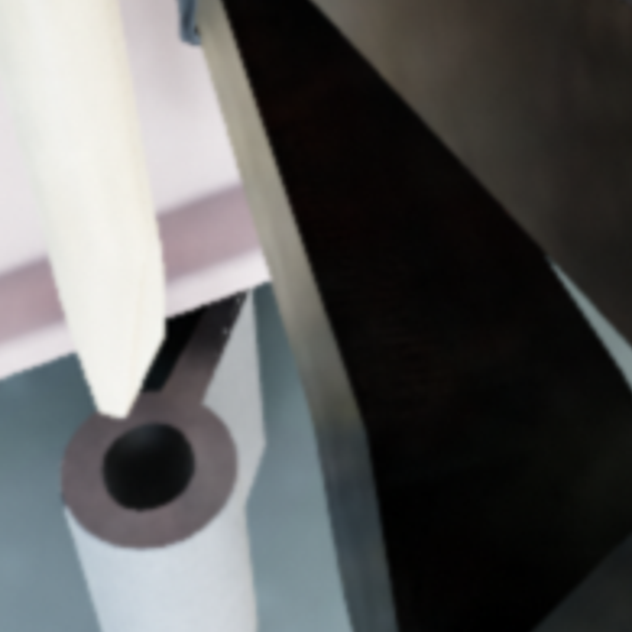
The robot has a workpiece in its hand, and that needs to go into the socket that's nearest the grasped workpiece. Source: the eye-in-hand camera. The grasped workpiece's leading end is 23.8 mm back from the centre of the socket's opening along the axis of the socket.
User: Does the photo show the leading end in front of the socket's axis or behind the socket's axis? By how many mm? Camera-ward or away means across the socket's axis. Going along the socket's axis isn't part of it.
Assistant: In front, 2.7 mm
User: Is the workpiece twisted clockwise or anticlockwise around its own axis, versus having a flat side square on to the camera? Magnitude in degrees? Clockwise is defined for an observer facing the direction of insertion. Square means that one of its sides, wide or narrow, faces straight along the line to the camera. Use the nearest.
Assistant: Clockwise, 33°
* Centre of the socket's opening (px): [148, 465]
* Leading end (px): [132, 374]
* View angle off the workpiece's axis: 37°
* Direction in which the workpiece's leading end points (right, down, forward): [0.11, 0.77, 0.63]
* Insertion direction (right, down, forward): [0.10, 0.78, 0.62]
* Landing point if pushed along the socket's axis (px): [154, 481]
